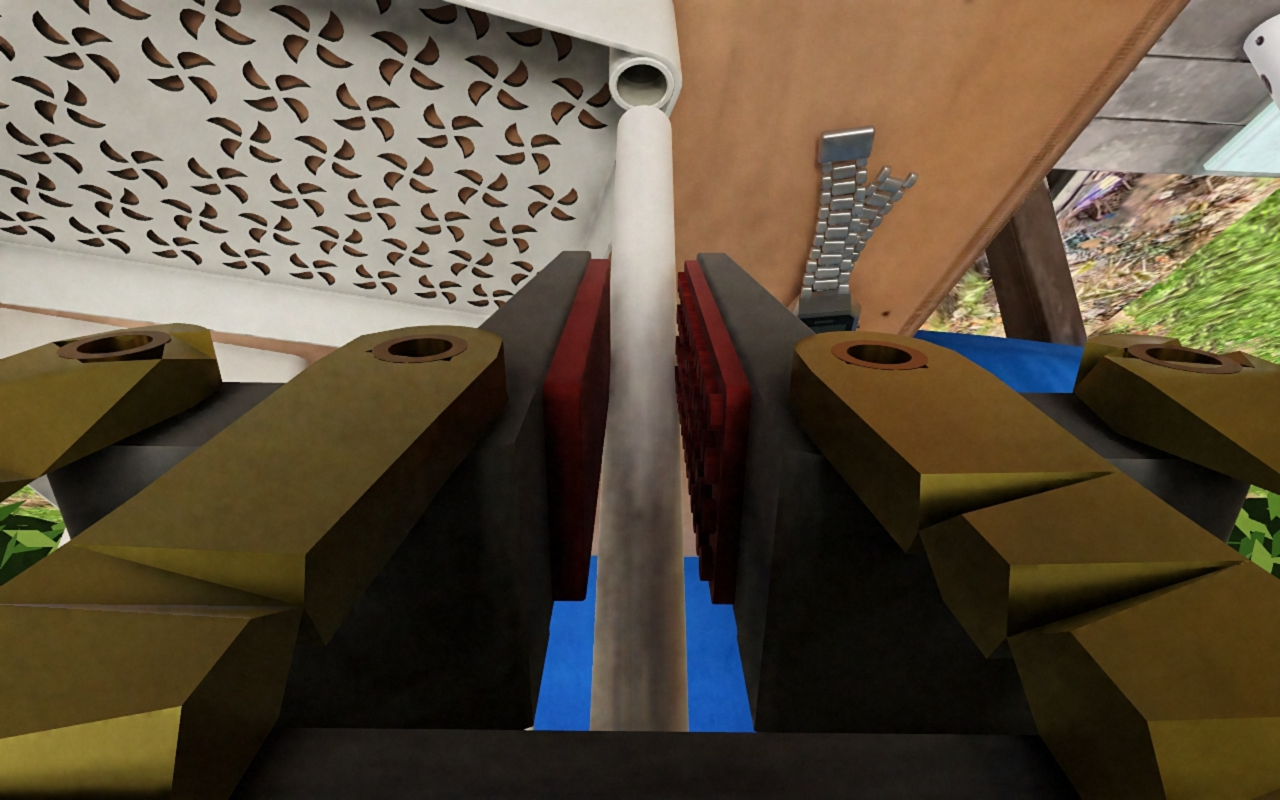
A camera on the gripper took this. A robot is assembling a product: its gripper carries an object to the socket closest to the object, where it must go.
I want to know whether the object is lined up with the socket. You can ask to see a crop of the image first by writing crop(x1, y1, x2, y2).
crop(450, 0, 790, 340)
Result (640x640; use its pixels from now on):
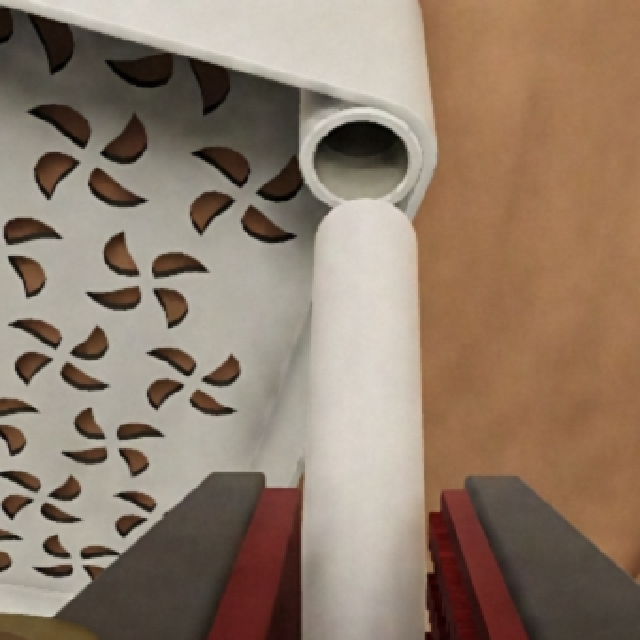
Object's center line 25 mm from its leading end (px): (364,382)

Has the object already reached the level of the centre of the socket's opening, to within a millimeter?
No

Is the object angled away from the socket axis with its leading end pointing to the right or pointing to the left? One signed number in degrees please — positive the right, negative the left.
1

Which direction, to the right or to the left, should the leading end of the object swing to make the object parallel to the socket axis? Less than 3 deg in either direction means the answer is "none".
none

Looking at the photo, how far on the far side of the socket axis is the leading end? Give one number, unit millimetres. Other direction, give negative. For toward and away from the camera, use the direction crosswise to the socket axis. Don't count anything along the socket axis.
-5.7

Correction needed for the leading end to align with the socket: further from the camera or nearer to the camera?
Further
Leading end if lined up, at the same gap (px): (363,280)
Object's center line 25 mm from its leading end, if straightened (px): (369,407)
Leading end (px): (365,243)

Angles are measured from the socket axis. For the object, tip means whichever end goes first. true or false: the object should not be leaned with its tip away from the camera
true

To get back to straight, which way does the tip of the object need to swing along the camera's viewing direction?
Toward the camera
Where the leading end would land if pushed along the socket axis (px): (363,126)
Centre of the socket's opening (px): (361,164)
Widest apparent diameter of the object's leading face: 102 px
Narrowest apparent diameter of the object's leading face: 91 px
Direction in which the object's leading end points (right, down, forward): [0.01, -0.83, 0.56]
